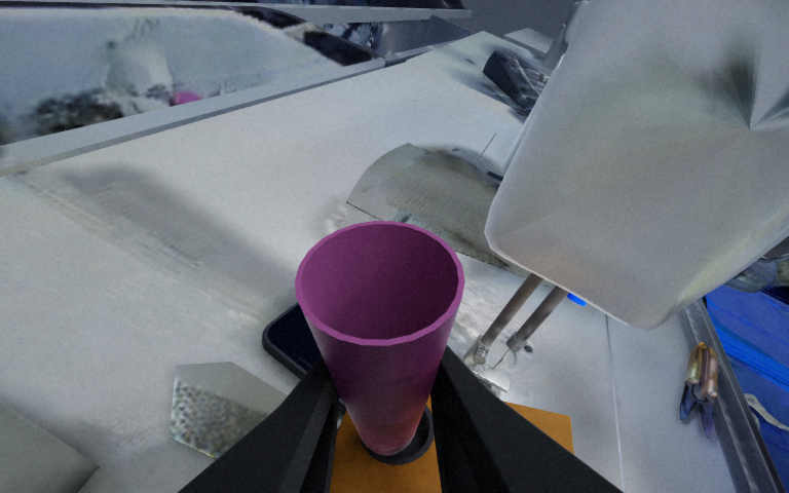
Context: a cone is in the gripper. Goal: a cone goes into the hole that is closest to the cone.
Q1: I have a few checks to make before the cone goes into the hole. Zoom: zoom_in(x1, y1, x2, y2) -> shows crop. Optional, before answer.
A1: zoom_in(240, 153, 580, 493)
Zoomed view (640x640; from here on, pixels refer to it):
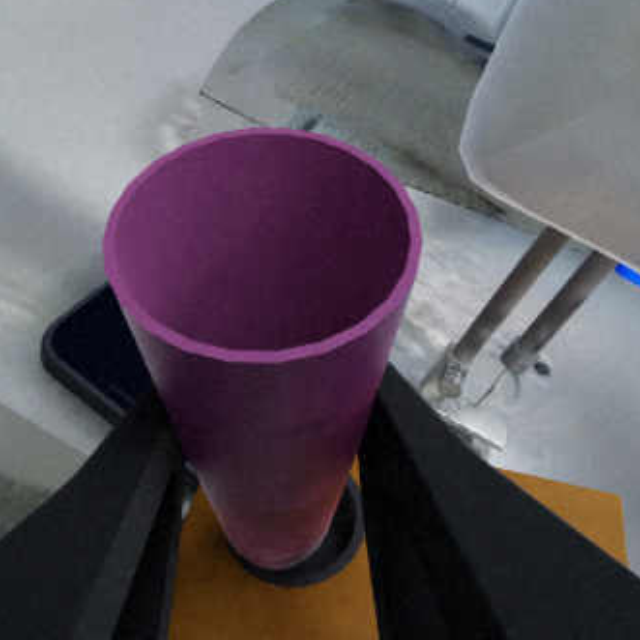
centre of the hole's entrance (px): [294, 512]
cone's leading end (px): [276, 523]
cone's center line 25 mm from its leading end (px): [274, 464]
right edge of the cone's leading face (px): [321, 519]
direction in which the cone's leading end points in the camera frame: [0.00, 0.74, 0.68]
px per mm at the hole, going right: 4.9
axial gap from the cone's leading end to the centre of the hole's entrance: 4.5 mm
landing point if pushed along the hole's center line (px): [277, 535]

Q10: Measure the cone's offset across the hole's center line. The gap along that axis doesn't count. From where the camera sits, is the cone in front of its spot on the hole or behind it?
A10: in front

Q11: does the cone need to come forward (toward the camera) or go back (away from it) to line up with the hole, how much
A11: back, 4.4 mm

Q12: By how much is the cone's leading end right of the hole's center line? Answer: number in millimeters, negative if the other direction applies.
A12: -3.7

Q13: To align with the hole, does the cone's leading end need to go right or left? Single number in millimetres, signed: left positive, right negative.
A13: -3.7

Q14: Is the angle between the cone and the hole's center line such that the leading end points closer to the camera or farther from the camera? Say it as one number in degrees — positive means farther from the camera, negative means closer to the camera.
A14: 9

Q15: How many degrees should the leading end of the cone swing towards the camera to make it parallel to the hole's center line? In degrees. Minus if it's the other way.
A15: 9

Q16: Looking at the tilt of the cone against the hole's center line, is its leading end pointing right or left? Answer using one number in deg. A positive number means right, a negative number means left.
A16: -1
